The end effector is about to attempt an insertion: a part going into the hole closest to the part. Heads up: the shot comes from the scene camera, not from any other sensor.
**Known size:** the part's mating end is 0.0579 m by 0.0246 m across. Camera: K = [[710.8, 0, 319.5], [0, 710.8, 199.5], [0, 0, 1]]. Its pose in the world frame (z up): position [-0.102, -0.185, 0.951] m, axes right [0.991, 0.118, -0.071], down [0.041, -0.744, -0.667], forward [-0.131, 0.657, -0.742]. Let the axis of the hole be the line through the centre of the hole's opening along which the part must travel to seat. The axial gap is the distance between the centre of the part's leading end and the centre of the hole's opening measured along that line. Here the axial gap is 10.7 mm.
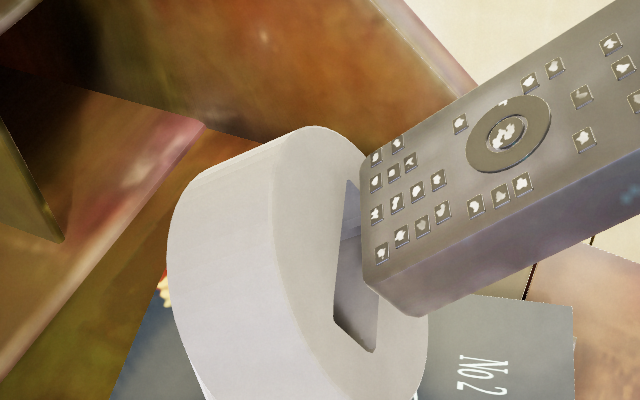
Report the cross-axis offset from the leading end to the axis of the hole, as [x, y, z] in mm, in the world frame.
[2.6, -3.1, -4.4]
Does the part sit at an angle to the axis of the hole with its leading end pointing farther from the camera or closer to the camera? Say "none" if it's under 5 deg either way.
none
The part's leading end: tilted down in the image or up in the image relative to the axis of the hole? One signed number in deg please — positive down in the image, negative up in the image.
10
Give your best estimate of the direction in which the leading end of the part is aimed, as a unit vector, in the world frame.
[-0.79, -0.12, -0.60]
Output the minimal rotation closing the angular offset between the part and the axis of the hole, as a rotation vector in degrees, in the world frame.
[3, 7, -6]
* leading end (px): (380, 238)
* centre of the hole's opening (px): (360, 263)
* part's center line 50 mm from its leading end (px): (515, 163)
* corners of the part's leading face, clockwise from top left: (357, 164), (396, 200), (407, 321), (360, 286)
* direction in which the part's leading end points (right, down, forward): [-0.75, 0.46, 0.47]
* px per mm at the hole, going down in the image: 3.0
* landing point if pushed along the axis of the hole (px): (353, 247)
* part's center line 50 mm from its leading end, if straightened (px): (528, 190)
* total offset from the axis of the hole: 5.9 mm
